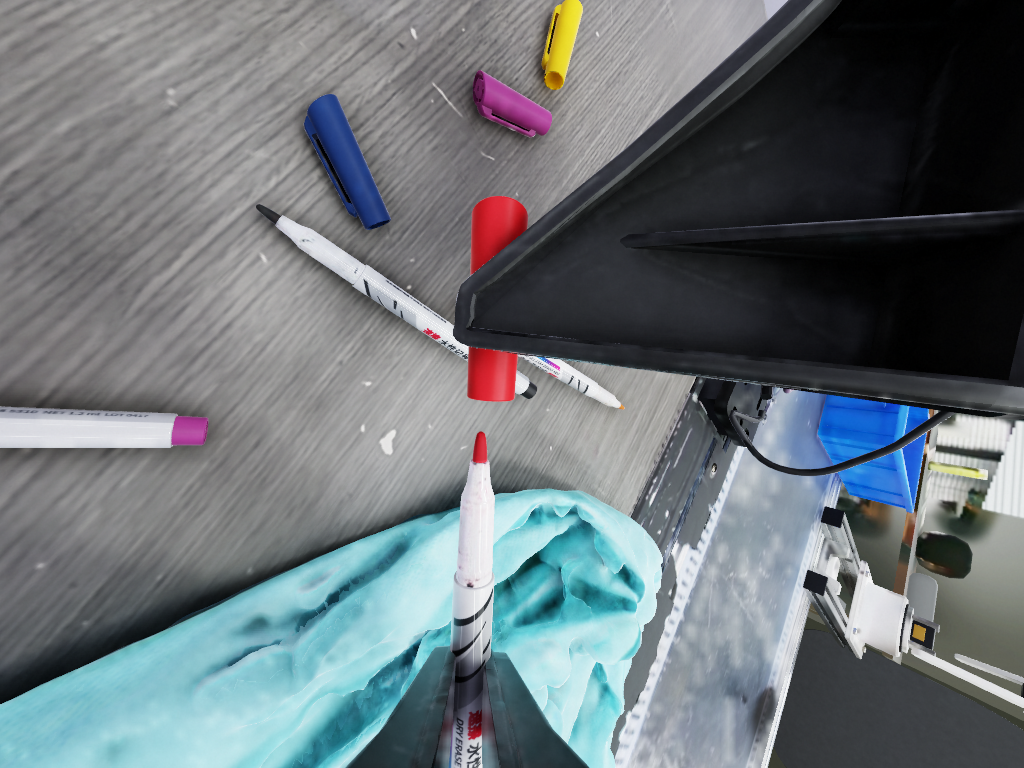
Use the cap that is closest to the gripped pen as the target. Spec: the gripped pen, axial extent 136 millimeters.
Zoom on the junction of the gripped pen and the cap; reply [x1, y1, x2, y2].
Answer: [410, 390, 590, 570]
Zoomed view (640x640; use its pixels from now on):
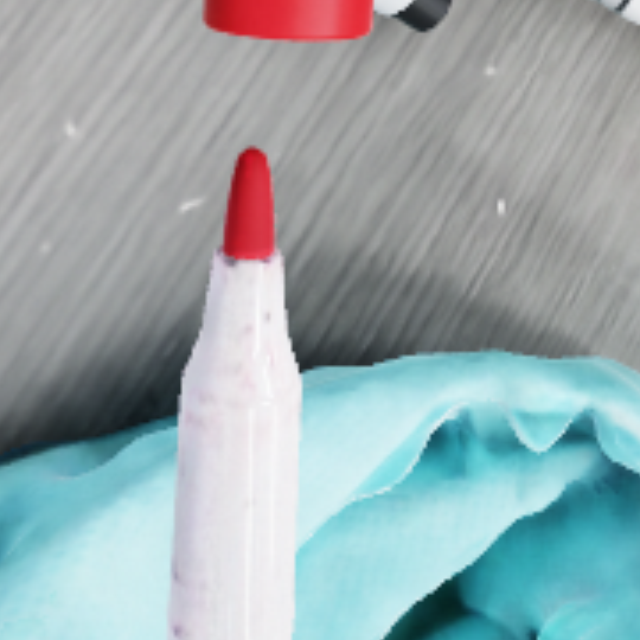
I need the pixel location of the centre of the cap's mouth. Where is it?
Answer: (287, 28)
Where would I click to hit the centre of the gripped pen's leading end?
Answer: (253, 148)
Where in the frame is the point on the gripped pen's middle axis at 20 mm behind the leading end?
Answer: (238, 437)
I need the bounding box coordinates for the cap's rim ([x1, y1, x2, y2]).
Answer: [216, 18, 358, 39]
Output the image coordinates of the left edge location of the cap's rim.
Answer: (215, 25)
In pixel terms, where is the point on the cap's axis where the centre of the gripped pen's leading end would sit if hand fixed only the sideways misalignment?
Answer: (280, 156)
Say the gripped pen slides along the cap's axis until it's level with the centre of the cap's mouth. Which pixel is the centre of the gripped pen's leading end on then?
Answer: (259, 23)
